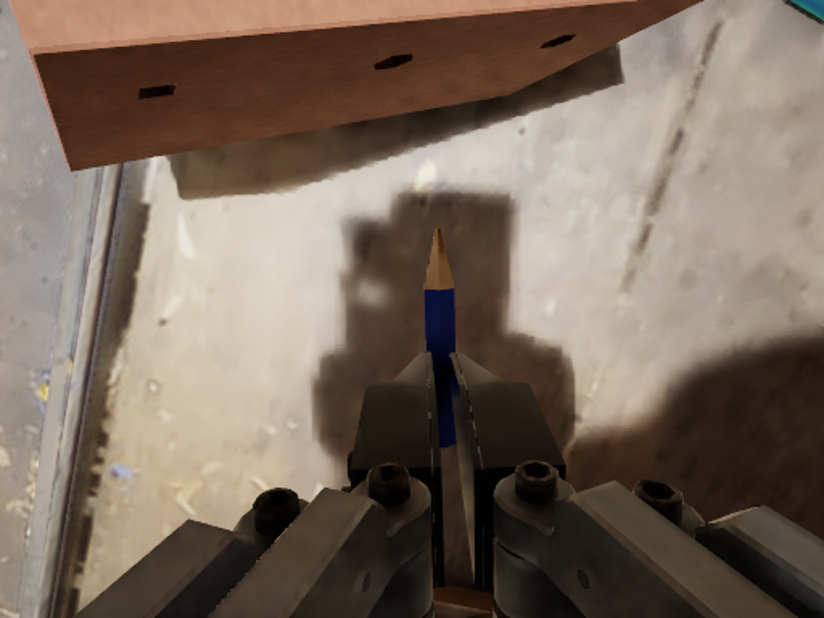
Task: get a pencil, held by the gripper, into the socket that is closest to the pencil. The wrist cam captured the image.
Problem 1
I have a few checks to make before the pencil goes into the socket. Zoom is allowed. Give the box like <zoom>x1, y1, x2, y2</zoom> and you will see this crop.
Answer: <zoom>180, 0, 550, 370</zoom>
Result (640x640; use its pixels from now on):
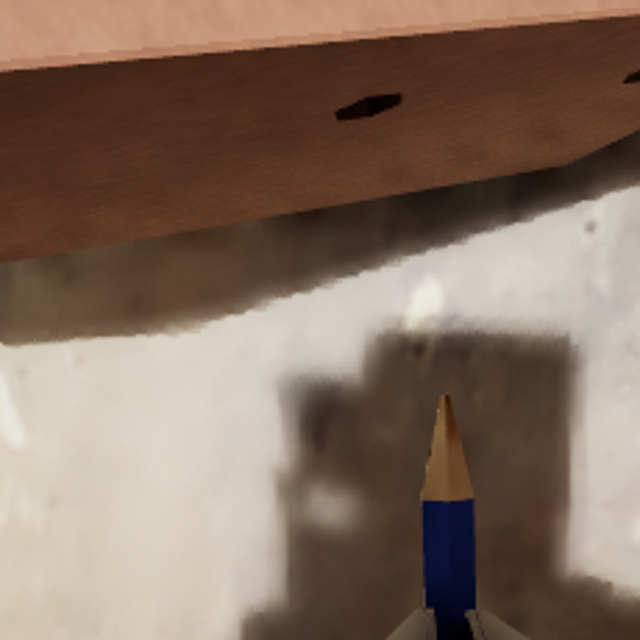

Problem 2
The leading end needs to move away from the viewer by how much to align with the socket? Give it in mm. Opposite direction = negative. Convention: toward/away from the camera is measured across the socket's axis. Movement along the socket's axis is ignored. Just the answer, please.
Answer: -9.7

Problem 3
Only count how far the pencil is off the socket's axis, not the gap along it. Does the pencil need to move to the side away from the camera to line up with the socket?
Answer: No

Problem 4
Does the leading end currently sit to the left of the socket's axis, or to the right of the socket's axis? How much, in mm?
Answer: right, 0.5 mm

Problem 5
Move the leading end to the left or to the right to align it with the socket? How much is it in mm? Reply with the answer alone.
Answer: left, 0.5 mm

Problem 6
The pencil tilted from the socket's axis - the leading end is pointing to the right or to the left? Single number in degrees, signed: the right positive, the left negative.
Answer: 13

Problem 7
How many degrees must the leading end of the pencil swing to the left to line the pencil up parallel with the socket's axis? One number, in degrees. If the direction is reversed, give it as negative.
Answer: 13
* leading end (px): (445, 395)
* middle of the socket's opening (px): (368, 107)
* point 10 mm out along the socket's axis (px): (390, 195)
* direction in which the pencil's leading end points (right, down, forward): [-0.03, -0.98, -0.21]
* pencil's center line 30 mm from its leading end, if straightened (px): (498, 609)
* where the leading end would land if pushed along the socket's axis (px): (377, 125)
